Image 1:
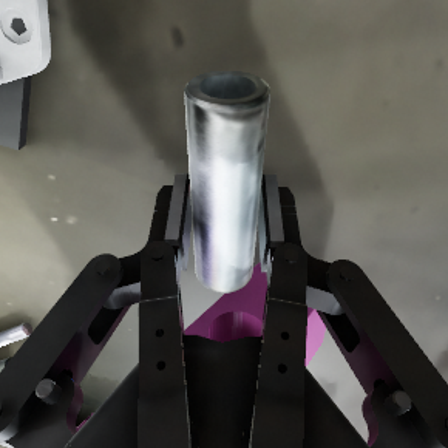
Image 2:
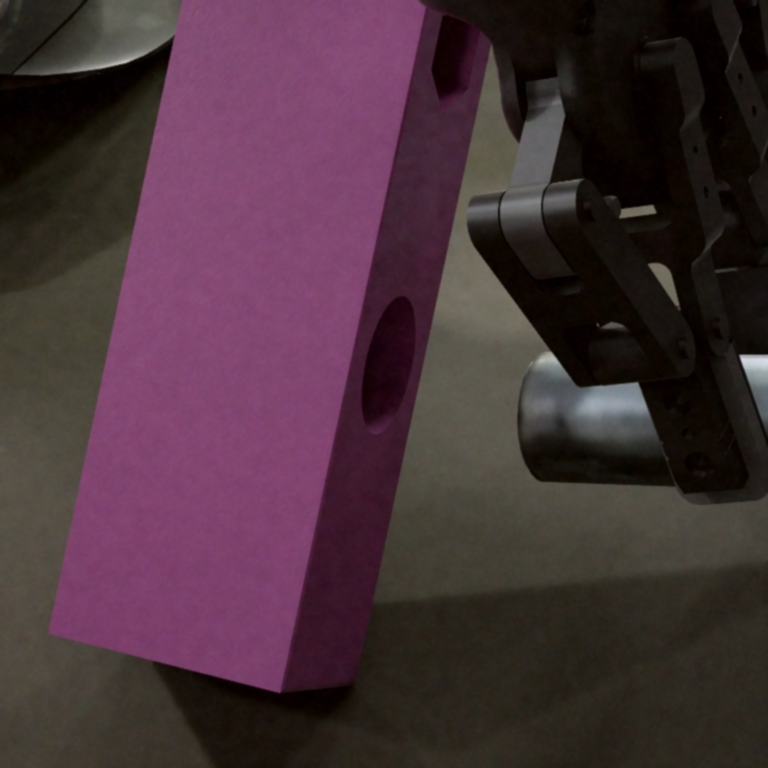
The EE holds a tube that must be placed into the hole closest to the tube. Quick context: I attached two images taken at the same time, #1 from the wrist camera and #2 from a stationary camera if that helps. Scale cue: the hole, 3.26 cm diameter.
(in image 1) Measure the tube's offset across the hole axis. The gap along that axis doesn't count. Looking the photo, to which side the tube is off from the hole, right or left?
Left
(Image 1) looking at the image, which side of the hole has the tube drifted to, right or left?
left
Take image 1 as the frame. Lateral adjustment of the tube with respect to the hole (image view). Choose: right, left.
Right
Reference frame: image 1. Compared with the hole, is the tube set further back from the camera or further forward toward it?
Further back
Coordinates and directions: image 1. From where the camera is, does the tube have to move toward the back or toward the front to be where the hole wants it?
front
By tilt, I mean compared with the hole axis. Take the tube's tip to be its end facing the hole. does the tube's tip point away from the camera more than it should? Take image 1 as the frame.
yes
